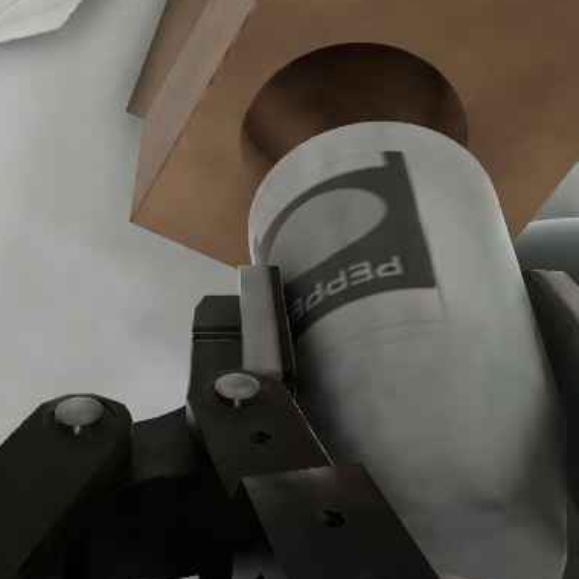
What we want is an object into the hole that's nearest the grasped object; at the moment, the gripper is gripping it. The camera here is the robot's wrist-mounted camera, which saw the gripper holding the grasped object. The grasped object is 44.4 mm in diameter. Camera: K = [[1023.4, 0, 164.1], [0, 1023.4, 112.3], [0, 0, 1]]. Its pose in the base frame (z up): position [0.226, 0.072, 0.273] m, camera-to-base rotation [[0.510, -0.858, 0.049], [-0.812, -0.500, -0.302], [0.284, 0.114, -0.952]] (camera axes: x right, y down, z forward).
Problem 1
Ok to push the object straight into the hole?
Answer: Not yet. Tilt the object's back end 4° towards the camera, pivoting on its leading end. Then guide it straight in.
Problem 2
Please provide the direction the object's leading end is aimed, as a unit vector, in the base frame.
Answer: [0.50, -0.04, -0.87]
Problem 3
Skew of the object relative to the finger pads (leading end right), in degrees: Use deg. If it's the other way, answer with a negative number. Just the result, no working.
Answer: 0
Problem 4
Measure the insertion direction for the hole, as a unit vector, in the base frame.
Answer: [0.45, -0.08, -0.89]
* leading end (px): (371, 226)
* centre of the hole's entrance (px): (352, 147)
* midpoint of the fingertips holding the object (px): (390, 319)
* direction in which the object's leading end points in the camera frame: [0.04, -0.51, 0.86]
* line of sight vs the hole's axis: 30°
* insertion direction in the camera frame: [0.05, -0.45, 0.89]
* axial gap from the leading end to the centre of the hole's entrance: 29.4 mm
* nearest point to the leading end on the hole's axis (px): (371, 225)
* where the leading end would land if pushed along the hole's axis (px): (352, 147)
